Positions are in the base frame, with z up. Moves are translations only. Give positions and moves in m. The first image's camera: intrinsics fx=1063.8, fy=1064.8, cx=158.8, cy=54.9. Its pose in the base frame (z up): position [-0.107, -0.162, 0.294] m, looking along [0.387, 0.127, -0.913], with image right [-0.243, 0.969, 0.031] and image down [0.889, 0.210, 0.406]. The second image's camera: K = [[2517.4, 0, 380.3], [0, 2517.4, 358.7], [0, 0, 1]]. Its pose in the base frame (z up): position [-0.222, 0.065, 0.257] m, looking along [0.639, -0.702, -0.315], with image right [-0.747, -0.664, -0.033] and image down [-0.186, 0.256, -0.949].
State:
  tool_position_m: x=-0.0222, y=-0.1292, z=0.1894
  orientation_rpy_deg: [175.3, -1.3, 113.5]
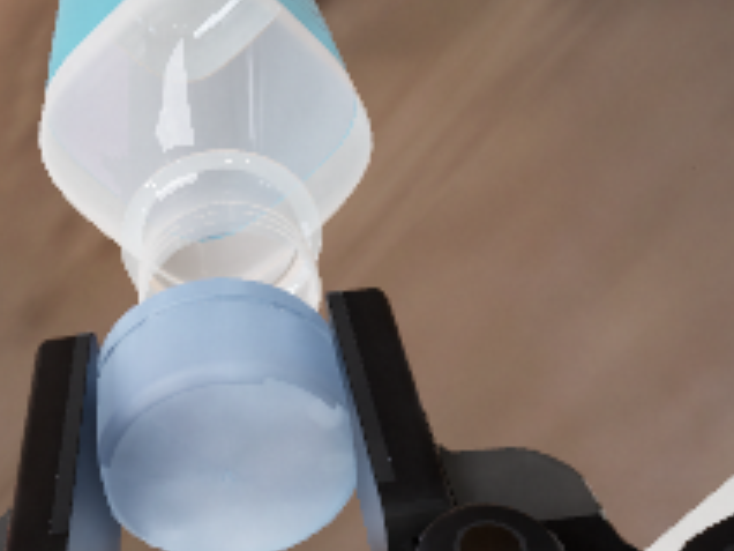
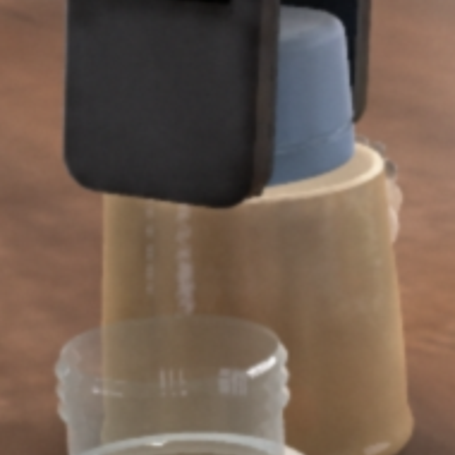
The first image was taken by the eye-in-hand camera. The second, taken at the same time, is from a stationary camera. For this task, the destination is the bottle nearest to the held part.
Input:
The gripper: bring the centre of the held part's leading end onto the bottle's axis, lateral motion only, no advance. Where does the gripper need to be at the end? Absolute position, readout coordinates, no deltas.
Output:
x=-0.0175, y=-0.1242, z=0.1894
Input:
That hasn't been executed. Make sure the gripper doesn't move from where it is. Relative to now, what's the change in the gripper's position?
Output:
x=0.0000, y=0.0000, z=0.0000
